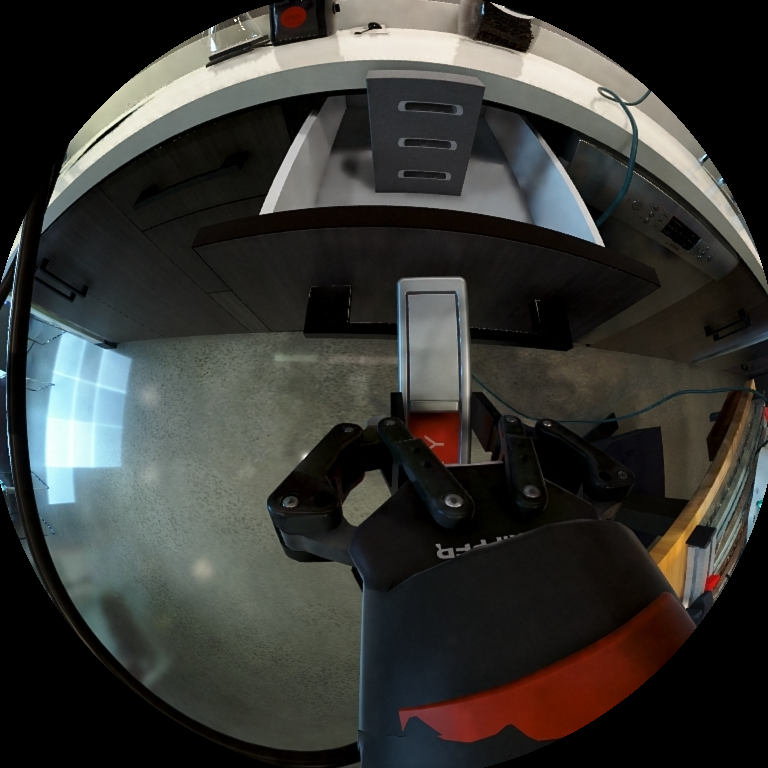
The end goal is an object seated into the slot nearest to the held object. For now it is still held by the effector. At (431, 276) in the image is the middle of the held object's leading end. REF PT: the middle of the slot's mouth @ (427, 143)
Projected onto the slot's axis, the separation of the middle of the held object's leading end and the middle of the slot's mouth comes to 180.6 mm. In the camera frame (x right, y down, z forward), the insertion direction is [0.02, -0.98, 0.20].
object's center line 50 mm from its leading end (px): (434, 349)
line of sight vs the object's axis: 67°
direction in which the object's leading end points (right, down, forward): [-0.01, -1.00, 0.02]
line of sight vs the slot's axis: 28°
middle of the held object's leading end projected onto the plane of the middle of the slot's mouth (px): (418, 145)
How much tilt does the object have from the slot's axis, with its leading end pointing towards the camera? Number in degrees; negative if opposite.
11
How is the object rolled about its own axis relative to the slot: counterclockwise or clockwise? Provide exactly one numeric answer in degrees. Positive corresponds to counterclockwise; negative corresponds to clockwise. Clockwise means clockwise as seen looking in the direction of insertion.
7
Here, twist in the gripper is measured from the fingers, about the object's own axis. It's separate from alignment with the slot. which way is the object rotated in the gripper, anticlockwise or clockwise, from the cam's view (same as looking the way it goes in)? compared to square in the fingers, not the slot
anticlockwise
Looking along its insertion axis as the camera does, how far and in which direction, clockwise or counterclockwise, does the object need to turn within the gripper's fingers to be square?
It needs to turn 9° clockwise in the fingers.
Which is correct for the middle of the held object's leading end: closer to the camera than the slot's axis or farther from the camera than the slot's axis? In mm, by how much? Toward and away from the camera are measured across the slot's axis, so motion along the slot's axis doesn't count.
farther, 1.7 mm
